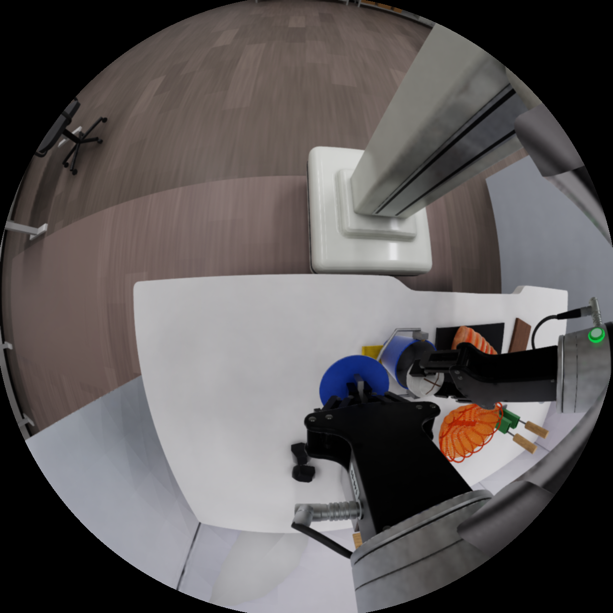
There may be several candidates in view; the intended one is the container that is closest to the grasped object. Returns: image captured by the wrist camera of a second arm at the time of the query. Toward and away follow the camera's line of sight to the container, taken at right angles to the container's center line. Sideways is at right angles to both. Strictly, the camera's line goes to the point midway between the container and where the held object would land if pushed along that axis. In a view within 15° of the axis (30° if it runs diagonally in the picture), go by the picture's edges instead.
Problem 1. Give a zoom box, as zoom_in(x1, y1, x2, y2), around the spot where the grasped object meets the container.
zoom_in(350, 300, 470, 420)
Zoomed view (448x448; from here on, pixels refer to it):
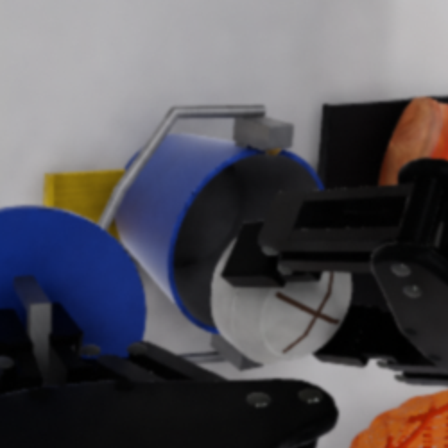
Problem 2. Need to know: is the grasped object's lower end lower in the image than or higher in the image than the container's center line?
lower
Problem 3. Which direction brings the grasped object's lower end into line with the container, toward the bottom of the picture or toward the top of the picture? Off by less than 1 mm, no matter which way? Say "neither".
up
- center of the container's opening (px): (253, 244)
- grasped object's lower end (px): (258, 275)
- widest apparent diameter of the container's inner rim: 187 px
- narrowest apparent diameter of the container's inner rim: 139 px
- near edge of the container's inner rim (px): (189, 205)
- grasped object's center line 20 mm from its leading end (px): (291, 297)
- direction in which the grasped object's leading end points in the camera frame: [-0.06, -0.07, 1.00]
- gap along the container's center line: 9.6 mm
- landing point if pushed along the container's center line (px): (243, 265)
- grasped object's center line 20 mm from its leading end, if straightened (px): (292, 295)
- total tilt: 1 deg
